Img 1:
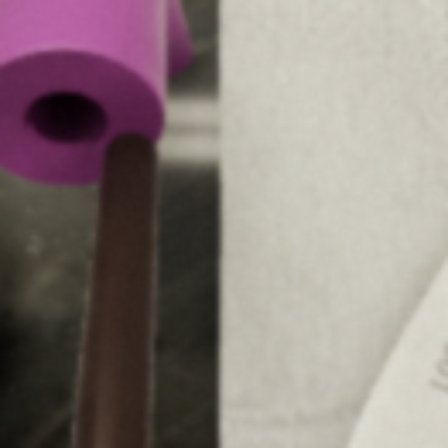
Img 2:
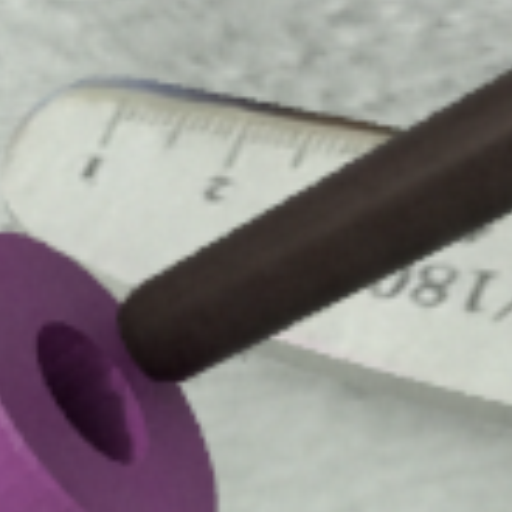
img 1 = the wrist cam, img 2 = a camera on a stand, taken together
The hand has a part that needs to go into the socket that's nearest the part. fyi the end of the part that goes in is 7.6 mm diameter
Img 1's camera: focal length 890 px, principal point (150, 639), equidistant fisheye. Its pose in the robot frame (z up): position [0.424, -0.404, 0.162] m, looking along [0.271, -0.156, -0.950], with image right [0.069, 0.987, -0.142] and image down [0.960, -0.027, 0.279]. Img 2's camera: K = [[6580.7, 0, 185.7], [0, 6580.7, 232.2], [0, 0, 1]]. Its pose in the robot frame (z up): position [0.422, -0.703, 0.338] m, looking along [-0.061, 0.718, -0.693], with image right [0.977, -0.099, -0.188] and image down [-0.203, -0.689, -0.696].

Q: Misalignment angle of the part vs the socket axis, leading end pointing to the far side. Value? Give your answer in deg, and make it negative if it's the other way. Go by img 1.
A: -6

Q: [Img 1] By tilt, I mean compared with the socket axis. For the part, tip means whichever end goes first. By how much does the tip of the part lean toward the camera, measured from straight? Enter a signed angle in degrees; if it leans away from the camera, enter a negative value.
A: 6°

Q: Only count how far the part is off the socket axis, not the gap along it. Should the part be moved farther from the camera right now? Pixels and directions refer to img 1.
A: No

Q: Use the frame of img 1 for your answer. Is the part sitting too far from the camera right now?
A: Yes

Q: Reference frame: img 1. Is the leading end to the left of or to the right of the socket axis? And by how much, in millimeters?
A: Right, 8.0 mm

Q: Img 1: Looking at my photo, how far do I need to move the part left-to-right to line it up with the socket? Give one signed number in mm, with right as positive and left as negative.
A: -8.0 mm
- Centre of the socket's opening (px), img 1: (65, 122)
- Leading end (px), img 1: (132, 143)
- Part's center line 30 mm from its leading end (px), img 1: (116, 358)
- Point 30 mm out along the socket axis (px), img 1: (47, 325)
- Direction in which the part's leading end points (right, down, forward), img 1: [0.05, -0.99, 0.15]
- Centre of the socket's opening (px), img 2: (91, 393)
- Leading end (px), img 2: (135, 347)
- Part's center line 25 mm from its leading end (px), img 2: (473, 163)
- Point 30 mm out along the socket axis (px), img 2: (476, 125)
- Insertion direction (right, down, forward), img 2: [-0.75, 0.53, 0.40]
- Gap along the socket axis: 0.2 mm
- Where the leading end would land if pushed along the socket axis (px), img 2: (133, 348)
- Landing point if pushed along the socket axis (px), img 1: (132, 142)

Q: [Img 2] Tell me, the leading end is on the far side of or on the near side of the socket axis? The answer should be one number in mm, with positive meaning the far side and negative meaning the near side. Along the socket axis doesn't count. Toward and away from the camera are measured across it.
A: 8.5

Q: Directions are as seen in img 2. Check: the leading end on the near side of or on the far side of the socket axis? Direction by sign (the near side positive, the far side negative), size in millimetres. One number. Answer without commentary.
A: -8.5
